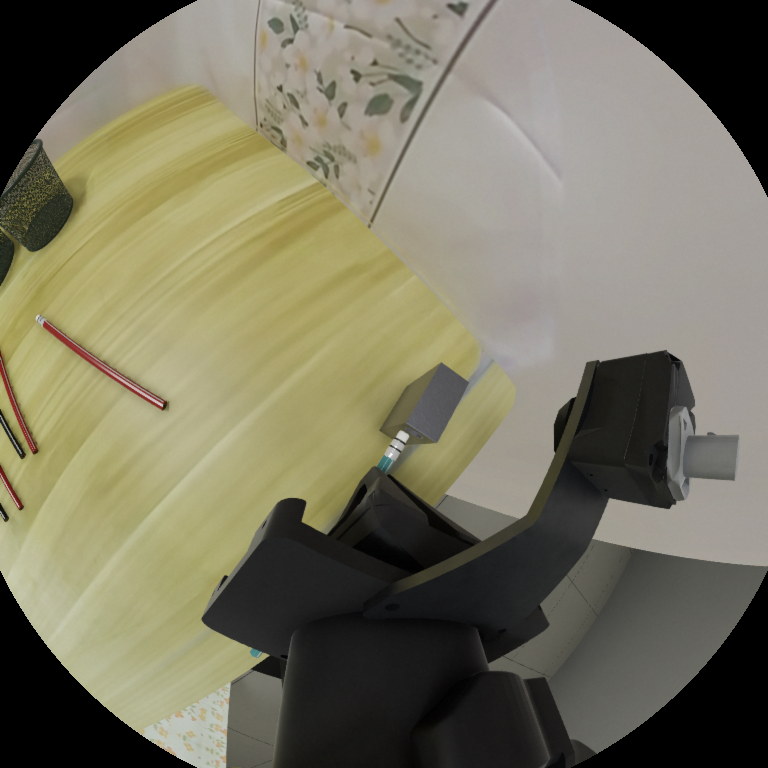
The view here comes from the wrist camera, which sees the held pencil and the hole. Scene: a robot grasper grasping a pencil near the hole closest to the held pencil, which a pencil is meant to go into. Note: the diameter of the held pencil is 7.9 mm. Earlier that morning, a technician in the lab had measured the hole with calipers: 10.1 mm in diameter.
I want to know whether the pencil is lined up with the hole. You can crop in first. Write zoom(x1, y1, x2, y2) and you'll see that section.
zoom(360, 390, 460, 490)
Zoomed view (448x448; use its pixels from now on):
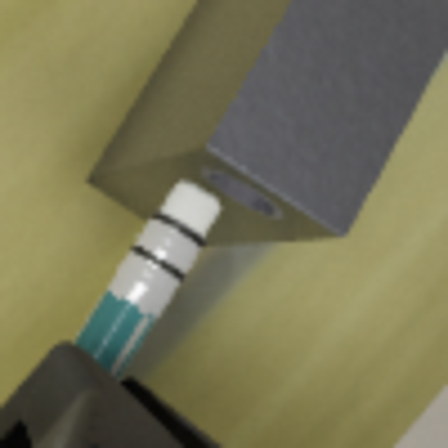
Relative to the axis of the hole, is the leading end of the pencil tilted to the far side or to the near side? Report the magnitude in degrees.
near side, 3°
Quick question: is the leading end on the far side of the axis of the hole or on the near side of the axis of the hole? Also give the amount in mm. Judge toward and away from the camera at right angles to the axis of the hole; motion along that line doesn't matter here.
Can't tell exactly from this view: probably between 8 mm to the near side and 4 mm to the far side. I'd look again from closer, or from another side.
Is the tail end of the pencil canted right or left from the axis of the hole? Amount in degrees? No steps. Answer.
left, 1°
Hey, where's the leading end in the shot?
(201, 192)
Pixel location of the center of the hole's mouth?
(241, 193)
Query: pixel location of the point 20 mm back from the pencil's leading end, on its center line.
(120, 323)
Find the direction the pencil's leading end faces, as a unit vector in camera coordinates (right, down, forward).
[0.53, -0.81, 0.26]
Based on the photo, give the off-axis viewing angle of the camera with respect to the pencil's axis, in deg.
81°
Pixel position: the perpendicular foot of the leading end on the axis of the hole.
(230, 212)
